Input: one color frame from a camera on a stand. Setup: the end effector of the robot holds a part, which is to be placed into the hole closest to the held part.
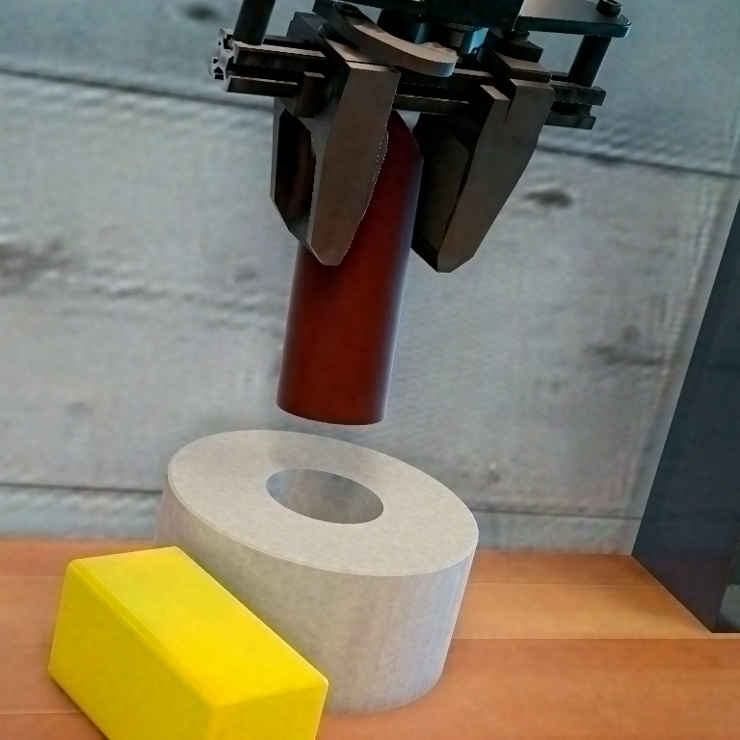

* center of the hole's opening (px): (324, 495)
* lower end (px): (329, 410)
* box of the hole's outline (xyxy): [265, 469, 383, 523]
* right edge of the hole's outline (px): (383, 509)
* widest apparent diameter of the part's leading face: 110 px
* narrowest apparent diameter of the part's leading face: 27 px
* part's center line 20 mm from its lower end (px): (341, 330)
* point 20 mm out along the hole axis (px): (342, 421)
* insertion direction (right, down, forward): [-0.22, 0.92, 0.33]
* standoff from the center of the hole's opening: 19.6 mm
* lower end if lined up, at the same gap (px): (342, 422)
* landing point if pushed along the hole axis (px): (312, 482)
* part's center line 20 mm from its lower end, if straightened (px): (347, 334)
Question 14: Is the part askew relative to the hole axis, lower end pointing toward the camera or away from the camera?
toward
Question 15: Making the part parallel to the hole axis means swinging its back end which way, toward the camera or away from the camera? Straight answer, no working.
toward
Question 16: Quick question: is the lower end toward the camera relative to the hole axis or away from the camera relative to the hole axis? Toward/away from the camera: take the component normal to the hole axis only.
away
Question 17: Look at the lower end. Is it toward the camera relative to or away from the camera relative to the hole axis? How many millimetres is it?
6.1 mm away
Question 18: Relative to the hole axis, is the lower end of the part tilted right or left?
right
